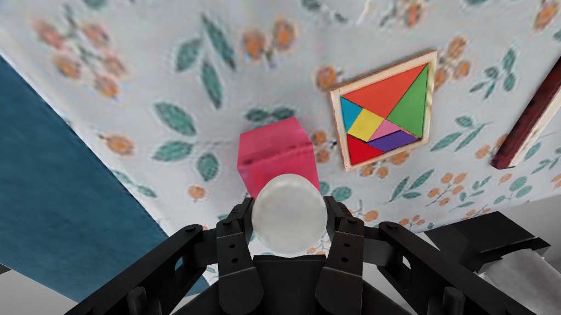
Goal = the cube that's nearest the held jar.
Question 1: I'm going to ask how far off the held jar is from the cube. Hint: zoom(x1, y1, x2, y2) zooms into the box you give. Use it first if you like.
zoom(180, 100, 350, 270)
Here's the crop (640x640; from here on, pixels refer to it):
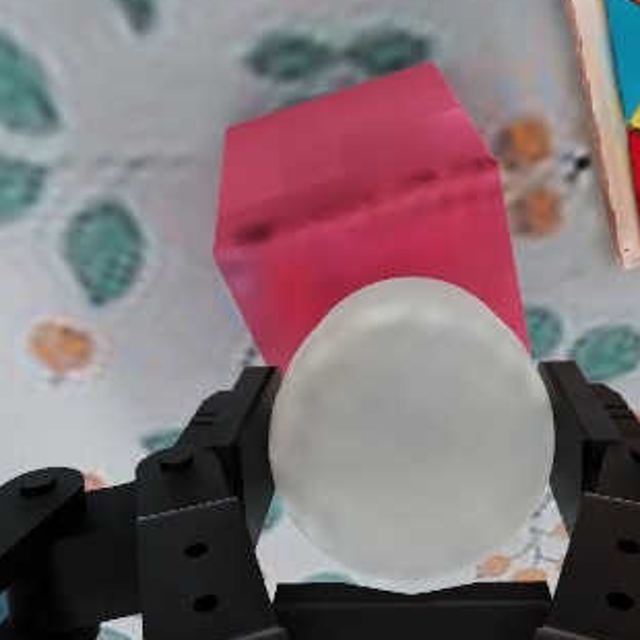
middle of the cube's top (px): (390, 320)
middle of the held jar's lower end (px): (408, 387)
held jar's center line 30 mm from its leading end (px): (408, 449)
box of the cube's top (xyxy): [206, 159, 540, 448]
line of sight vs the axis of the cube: 41°
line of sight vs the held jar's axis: 22°
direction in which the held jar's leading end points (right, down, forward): [0.04, -0.16, 0.99]
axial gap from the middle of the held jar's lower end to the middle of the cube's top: 24 mm
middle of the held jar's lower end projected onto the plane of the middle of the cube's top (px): (392, 320)
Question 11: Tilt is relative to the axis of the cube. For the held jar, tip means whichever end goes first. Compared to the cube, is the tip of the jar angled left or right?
Right.
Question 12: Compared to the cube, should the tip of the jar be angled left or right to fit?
Left.
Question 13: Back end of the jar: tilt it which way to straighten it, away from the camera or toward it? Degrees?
Away from the camera, 24°
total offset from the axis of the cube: 0 mm
